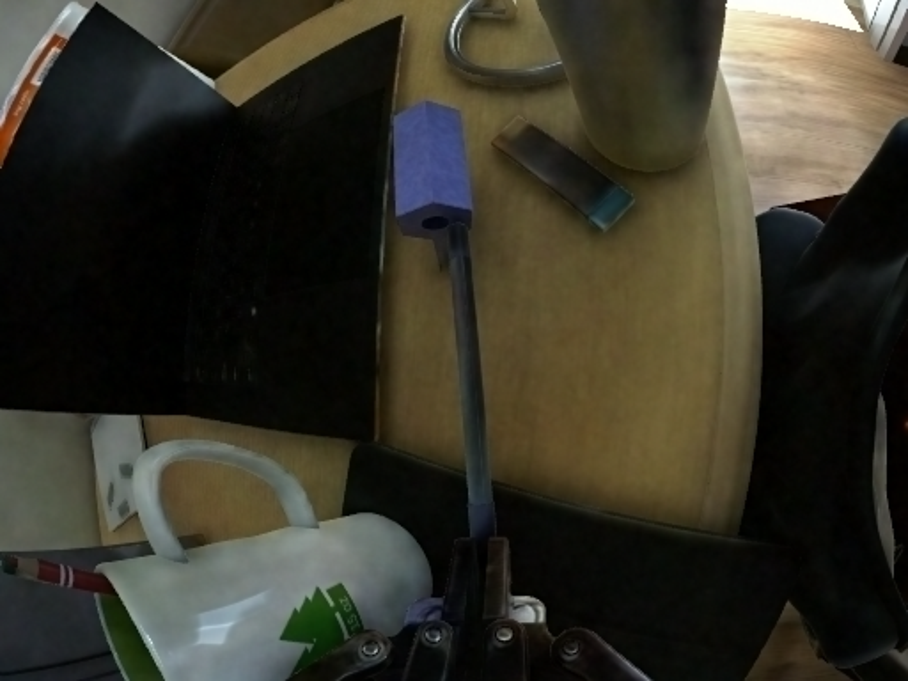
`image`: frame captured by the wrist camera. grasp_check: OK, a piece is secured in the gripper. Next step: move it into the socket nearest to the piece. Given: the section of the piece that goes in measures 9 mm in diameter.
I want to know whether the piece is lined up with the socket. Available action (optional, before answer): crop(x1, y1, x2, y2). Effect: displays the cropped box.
crop(330, 160, 510, 340)
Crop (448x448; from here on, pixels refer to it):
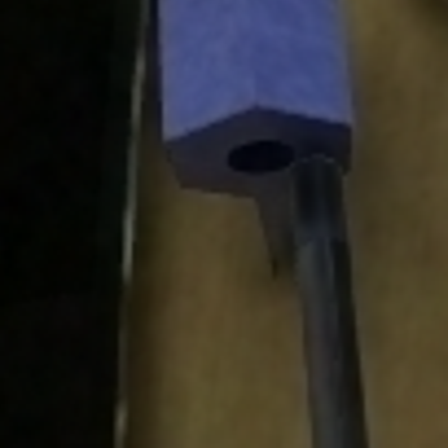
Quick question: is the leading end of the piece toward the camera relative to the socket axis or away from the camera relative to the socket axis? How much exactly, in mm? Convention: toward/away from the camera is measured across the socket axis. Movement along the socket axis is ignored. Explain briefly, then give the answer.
Leading end at (315, 166), socket at (261, 157)
Gap along the axis ≈ 1.4 mm
Pushed straight in, it lands at (314, 159)
Its miss has a component of 6.0 px away from the camera
Scale that way ≈ 2.68 px/mm
Offset = 6.0 / 2.68 = 2.2 mm
Final answer: Away, 2.2 mm
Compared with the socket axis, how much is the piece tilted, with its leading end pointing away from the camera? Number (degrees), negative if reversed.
0
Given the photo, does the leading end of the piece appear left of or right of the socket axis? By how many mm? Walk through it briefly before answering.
Leading end at (315, 166), socket at (261, 157)
Gap along the axis ≈ 1.4 mm
Pushed straight in, it lands at (314, 159)
Its miss has a component of 52.2 px right
Scale that way ≈ 5.94 px/mm
Offset = 52.2 / 5.94 = 8.8 mm
Final answer: Right, 8.8 mm
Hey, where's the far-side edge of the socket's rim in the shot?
(263, 173)
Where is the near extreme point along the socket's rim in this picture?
(259, 141)
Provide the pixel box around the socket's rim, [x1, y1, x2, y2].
[225, 140, 297, 173]
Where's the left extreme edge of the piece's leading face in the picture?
(288, 168)
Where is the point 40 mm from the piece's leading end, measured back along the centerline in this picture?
(336, 394)
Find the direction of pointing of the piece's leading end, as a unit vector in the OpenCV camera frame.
[-0.08, -0.98, 0.18]
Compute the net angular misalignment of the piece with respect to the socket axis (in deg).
0 degrees
